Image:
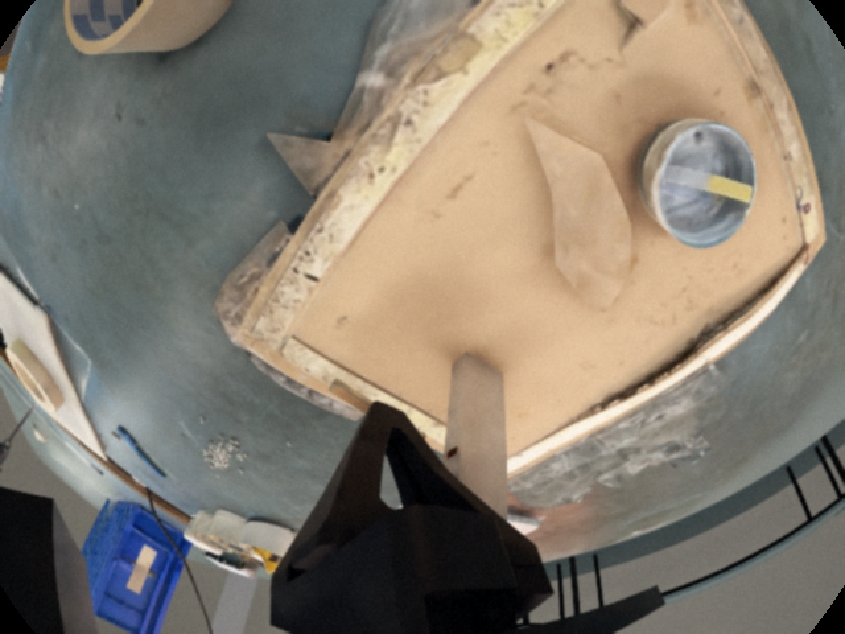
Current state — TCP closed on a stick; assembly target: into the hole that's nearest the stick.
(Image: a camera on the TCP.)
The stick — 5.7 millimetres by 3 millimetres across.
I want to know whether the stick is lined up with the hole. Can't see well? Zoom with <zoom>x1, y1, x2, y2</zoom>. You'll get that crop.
<zoom>370, 340, 510, 480</zoom>
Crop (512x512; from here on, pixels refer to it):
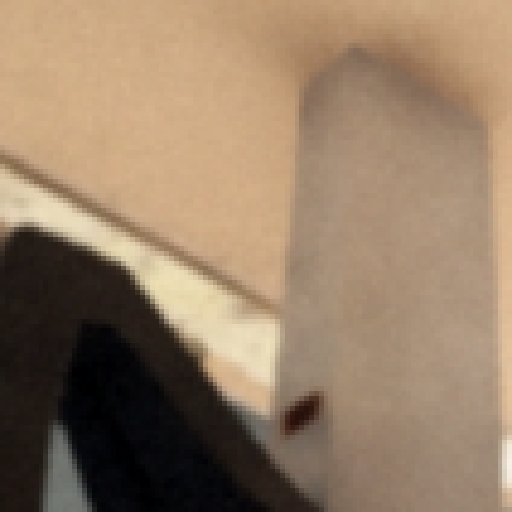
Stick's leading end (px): (193, 367)
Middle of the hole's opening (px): (301, 414)
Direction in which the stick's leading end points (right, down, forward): [0.81, 0.57, 0.16]
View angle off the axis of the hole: 59 deg
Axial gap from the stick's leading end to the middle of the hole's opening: 15.9 mm
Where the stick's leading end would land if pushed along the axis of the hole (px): (302, 417)
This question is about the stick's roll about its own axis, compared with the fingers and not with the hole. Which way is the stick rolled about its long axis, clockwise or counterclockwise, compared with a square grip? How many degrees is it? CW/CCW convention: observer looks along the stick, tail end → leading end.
Can't tell exactly from this view: probably between 12 deg clockwise and 33 deg counterclockwise. I'd look again from closer, or from another side.
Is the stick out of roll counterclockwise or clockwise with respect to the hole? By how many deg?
Unclear from this view: probably between 18 deg clockwise and 28 deg counterclockwise. I'd look again from closer, or from another side.
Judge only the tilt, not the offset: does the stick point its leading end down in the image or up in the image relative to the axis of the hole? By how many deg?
Hard to tell from this view: probably between 7 deg up and 21 deg down. A closer look or another angle would help.
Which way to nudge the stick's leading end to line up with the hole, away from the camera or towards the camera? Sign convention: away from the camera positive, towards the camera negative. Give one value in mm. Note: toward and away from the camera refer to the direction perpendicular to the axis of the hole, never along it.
+0.6
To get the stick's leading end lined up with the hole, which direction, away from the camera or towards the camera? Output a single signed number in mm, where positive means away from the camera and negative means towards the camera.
+0.6
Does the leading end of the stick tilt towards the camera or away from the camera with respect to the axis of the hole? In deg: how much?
Can't tell exactly from this view: probably between 19 deg towards and 9 deg away. A closer look or another angle would help.
